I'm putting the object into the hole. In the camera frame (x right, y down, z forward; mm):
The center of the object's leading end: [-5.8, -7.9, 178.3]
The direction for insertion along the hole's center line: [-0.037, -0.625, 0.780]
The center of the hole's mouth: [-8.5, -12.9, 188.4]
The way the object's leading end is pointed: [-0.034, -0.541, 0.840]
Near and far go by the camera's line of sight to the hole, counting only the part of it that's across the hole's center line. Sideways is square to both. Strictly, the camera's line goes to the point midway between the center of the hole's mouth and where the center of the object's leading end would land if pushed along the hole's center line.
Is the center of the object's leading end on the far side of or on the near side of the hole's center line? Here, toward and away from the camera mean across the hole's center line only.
near side
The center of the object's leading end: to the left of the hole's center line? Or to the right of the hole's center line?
right
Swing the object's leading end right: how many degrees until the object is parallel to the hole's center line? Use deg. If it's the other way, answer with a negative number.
0
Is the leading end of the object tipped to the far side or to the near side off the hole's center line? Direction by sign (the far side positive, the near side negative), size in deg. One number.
+6
